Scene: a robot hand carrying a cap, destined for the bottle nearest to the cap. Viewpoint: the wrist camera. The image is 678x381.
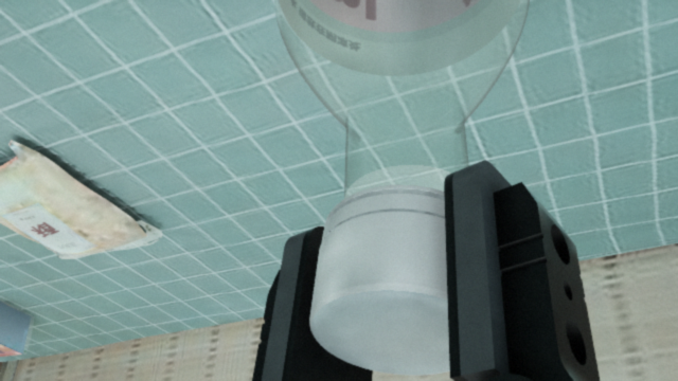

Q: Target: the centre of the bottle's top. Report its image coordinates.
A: [407, 201]

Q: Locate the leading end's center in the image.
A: [405, 236]

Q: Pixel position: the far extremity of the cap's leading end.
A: [406, 280]

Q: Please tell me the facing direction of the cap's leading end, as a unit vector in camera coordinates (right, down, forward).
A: [0.12, -0.77, 0.63]

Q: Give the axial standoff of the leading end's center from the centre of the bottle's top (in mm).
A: 11.4 mm

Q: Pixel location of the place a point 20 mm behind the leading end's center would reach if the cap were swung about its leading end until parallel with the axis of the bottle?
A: [409, 339]

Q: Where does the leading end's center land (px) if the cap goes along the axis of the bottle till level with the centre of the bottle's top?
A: [404, 186]

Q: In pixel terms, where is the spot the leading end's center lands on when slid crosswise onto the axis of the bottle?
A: [409, 251]

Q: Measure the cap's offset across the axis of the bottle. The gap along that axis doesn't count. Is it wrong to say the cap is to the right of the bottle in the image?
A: Yes

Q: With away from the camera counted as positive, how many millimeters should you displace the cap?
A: 5.7 mm

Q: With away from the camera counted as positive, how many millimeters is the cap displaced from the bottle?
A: -5.7 mm

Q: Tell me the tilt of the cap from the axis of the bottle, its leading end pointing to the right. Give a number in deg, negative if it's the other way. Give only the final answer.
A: 4

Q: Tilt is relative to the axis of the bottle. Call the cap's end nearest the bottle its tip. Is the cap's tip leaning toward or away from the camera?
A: It's leaning away from the camera.

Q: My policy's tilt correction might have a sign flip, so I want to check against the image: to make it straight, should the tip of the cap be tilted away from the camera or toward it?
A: The tip should be tilted toward the camera.
